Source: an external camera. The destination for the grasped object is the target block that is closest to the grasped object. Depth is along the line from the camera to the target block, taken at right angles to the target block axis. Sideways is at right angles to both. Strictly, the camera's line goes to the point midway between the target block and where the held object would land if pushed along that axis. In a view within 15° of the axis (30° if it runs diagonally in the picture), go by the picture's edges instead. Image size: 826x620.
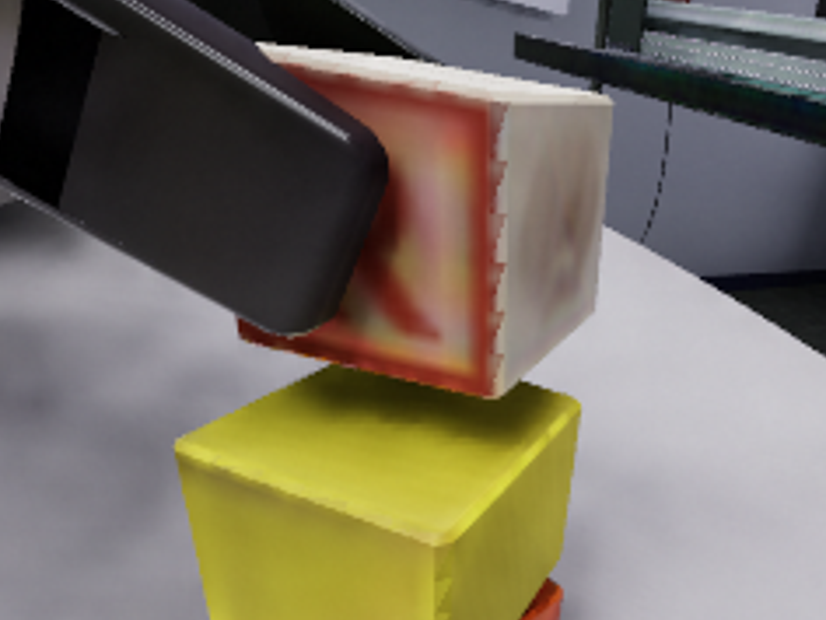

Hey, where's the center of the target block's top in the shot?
x=409, y=415

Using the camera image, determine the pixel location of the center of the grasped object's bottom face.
x=443, y=326

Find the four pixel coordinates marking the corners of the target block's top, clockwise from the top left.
x=158, y=439, x=385, y=333, x=589, y=397, x=446, y=544

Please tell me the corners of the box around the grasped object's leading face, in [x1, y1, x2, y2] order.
[231, 273, 597, 406]

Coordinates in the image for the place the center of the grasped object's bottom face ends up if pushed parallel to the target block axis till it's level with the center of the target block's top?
x=442, y=373

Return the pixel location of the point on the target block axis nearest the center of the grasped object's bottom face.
x=408, y=363

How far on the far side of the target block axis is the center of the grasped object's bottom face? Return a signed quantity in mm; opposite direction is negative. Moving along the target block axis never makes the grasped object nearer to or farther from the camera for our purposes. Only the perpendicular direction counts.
9.7

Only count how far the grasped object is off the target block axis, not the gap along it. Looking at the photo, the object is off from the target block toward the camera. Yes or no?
No

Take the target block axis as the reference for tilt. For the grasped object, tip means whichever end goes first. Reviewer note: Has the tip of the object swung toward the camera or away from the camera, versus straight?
The tip has swung 2° toward the camera.

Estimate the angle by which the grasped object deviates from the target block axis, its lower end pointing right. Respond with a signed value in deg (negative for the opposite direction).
2

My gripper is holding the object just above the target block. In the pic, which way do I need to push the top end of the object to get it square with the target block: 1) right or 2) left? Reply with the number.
1

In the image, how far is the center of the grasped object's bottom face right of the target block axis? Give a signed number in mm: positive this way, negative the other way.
3.7

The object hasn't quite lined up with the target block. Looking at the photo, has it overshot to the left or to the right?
It has overshot to the right.

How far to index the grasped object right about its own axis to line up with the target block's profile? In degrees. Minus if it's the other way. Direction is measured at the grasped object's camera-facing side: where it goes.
-4

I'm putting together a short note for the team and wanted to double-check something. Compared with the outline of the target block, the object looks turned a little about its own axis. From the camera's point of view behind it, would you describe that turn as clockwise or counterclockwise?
Counterclockwise

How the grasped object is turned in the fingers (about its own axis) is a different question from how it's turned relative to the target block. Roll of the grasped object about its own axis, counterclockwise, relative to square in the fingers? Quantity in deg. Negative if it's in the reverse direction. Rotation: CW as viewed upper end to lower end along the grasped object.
-7
